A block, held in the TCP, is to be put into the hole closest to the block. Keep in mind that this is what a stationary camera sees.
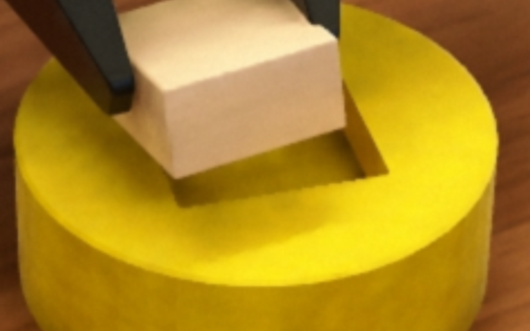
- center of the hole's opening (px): (256, 127)
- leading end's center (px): (223, 118)
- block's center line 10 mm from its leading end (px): (216, 60)
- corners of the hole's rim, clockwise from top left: (125, 83), (328, 51), (391, 174), (178, 209)
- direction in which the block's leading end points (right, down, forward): [0.10, 0.86, 0.50]
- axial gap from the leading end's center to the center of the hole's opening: 8.9 mm
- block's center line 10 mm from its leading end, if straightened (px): (223, 65)
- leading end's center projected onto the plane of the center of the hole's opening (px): (223, 163)
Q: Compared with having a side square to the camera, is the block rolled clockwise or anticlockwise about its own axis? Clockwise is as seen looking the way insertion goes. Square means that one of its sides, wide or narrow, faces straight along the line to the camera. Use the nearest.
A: anticlockwise
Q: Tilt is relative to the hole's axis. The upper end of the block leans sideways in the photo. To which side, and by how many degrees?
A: Left, 7°
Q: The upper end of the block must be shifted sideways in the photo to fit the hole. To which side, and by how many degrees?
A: Right, 7°
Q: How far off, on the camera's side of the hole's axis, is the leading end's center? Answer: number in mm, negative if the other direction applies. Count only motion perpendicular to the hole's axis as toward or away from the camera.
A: 9.3
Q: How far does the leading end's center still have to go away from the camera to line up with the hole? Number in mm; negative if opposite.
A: 9.3
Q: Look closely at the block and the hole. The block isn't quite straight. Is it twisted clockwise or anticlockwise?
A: anticlockwise
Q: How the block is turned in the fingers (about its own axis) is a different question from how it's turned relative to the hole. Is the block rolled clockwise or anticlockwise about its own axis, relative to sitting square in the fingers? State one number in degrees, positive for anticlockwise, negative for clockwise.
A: 7
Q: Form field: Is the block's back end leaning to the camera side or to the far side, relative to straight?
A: The back end leans 9° to the far side.
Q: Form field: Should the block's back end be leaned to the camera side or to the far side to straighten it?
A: The back end should be leaned 9° to the camera side.
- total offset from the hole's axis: 10.6 mm
